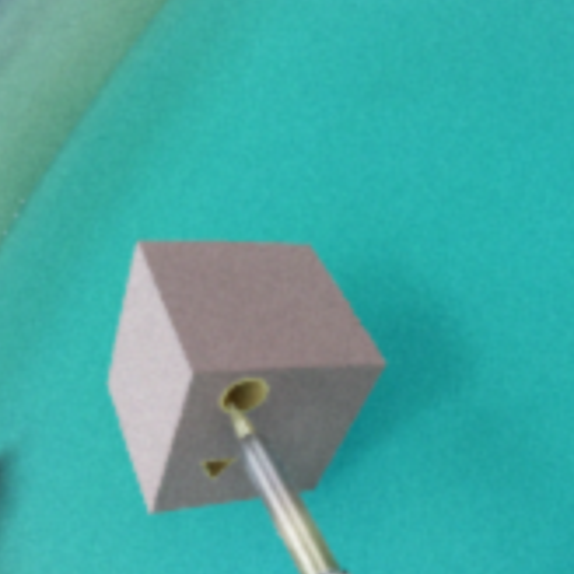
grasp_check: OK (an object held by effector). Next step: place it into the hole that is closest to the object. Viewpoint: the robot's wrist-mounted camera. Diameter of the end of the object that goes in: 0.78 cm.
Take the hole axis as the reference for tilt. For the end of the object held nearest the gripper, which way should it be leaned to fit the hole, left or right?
left
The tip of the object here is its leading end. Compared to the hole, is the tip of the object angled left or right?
Left.
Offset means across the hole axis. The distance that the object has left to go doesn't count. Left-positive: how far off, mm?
3.9 mm
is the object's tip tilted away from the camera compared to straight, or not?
yes
